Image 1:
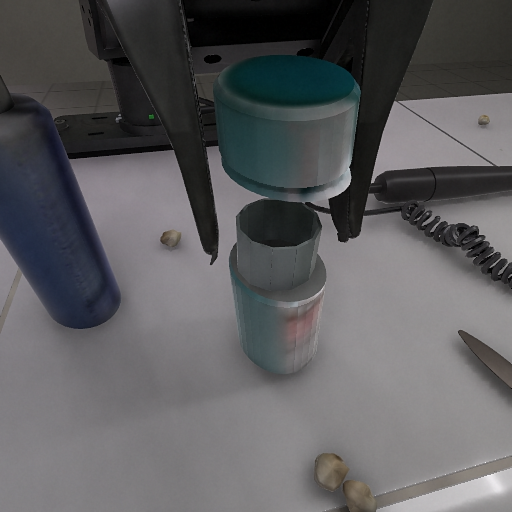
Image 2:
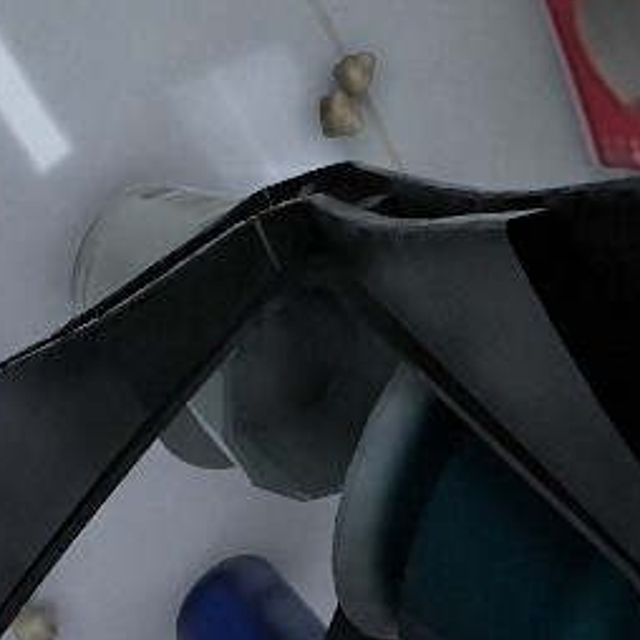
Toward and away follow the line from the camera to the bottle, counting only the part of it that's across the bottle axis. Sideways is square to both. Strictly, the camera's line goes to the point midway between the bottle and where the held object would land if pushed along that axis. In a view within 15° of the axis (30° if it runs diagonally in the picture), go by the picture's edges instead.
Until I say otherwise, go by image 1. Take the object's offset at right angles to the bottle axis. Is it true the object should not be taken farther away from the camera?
No
